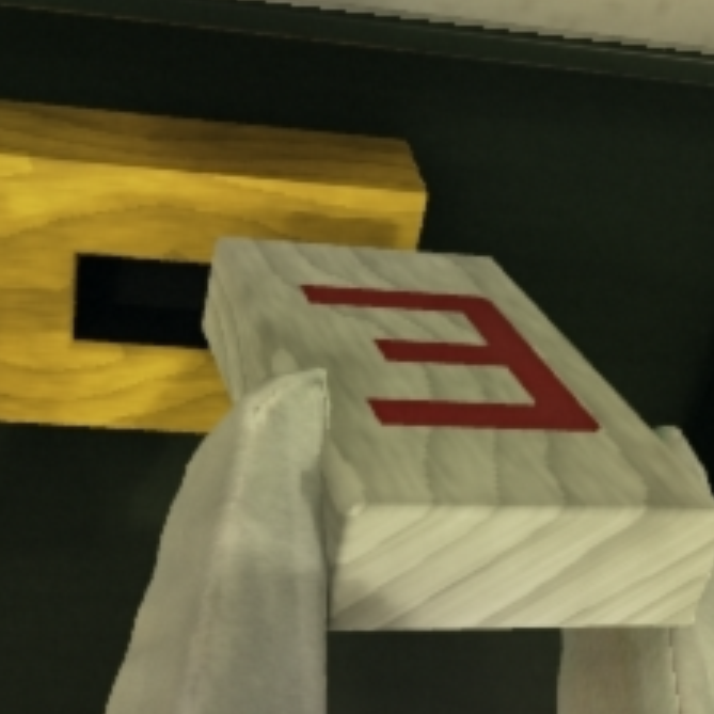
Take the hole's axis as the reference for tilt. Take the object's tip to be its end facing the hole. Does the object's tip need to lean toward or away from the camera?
It needs to lean toward the camera.
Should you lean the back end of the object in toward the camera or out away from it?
away
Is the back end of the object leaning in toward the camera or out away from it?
toward
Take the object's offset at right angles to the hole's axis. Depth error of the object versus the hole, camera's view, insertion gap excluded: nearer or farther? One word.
nearer
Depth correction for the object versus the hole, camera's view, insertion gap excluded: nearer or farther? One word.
farther
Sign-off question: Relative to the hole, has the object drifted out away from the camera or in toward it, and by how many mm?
In toward the camera, 11.1 mm
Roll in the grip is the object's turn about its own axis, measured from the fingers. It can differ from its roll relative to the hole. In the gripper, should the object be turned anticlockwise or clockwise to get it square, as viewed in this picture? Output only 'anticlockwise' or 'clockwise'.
clockwise
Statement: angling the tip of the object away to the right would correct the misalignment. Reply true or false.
true
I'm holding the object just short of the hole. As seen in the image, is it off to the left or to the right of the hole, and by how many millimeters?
To the right, 17.5 mm
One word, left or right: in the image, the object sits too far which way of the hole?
right
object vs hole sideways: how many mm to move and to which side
17.5 mm, left
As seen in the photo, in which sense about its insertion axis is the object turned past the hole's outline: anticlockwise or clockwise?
clockwise
